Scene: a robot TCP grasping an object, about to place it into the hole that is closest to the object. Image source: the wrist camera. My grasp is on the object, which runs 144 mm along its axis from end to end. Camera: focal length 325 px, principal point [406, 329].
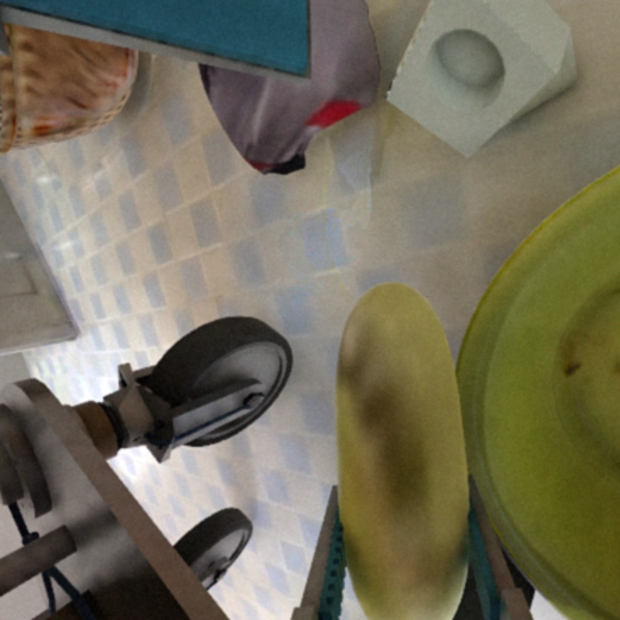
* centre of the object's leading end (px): [390, 284]
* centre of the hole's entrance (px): [463, 75]
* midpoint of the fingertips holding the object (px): [403, 496]
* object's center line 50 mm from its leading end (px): [397, 391]
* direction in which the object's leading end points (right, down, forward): [-0.08, -0.98, 0.20]
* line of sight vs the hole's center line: 38.0°
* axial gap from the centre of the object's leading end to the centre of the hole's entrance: 133 mm
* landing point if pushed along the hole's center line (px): [463, 76]

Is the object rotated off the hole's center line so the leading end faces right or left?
left

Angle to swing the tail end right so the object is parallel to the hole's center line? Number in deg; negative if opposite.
-22.1

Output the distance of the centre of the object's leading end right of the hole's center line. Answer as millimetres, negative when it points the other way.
0
